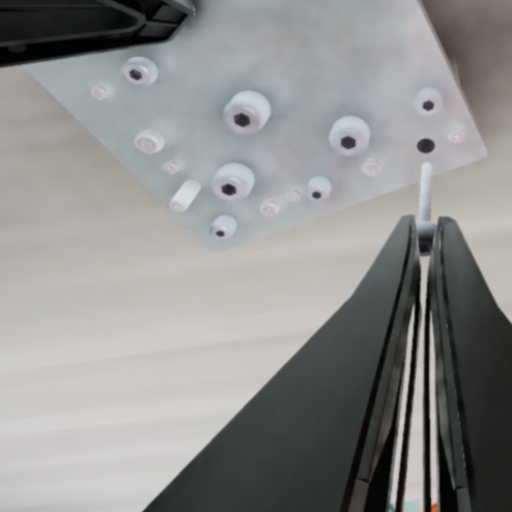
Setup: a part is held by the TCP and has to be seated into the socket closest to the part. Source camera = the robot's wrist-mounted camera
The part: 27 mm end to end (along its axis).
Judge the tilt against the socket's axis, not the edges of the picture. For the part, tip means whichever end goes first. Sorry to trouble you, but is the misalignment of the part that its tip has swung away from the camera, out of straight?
No
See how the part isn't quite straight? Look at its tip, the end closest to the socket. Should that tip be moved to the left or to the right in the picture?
Left
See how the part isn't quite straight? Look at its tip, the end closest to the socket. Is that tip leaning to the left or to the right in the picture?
Right
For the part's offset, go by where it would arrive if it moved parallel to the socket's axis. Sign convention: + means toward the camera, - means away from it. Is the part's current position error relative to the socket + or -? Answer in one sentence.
The error is +.
